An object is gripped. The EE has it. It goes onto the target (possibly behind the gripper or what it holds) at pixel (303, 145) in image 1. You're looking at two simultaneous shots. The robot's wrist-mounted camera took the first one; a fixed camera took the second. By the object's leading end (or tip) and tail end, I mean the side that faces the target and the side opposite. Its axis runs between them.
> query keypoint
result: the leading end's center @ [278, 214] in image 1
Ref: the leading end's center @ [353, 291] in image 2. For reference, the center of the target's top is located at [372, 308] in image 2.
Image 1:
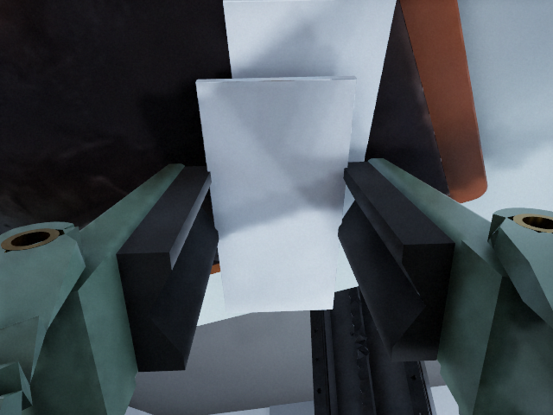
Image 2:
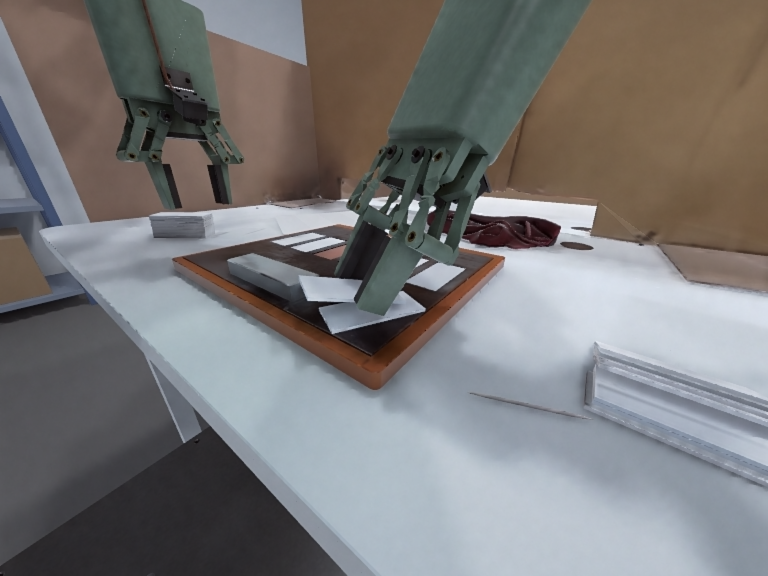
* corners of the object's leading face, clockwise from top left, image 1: [196, 79], [354, 75], [331, 304], [226, 308]
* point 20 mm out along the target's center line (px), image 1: [305, 199]
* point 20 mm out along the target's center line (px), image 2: [372, 284]
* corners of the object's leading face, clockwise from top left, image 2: [297, 278], [385, 284], [405, 303], [307, 300]
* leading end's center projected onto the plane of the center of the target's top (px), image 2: [353, 307]
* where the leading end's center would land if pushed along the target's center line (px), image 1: [278, 179]

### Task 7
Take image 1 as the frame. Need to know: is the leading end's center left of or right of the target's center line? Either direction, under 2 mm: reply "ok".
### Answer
left

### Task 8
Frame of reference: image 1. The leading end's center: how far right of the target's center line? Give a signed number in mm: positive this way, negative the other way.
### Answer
-7.1

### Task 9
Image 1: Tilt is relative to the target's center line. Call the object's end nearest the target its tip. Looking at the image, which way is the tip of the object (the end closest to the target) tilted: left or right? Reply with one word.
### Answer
left

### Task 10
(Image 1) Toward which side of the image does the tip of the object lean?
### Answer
Left

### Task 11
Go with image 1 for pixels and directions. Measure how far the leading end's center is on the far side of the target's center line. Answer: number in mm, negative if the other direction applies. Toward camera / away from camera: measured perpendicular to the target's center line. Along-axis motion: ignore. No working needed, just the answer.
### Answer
13.0

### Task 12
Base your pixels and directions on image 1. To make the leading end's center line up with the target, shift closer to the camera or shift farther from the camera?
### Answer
closer

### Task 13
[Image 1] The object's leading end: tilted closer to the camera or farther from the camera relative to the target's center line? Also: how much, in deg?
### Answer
farther, 14 degrees

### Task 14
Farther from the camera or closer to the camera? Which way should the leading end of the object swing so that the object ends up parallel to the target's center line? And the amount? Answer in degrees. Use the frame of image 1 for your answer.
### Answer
closer, 14 degrees
